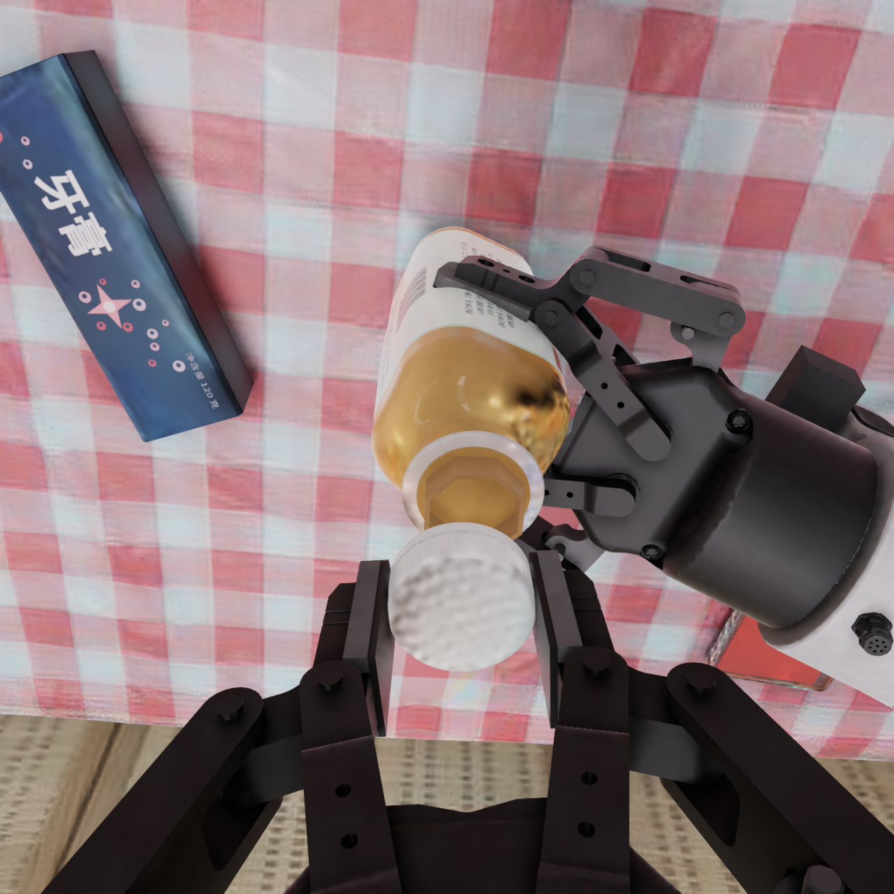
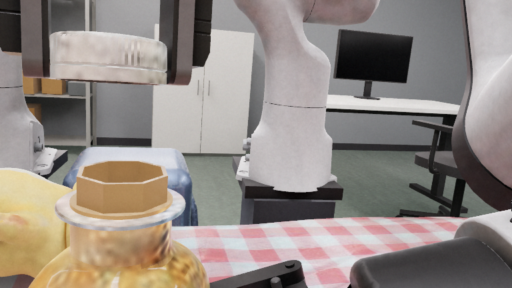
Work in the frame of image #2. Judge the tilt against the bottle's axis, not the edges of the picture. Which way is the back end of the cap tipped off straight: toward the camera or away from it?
The back end is tipped away from the camera.
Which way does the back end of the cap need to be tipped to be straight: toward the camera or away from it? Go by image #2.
The back end needs to be tipped toward the camera.
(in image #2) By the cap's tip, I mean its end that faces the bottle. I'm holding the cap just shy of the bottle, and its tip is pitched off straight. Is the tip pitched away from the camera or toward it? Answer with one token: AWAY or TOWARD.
TOWARD
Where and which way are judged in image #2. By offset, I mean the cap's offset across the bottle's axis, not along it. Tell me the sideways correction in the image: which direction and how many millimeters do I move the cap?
Right, 4 mm
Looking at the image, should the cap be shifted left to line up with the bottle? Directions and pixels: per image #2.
No
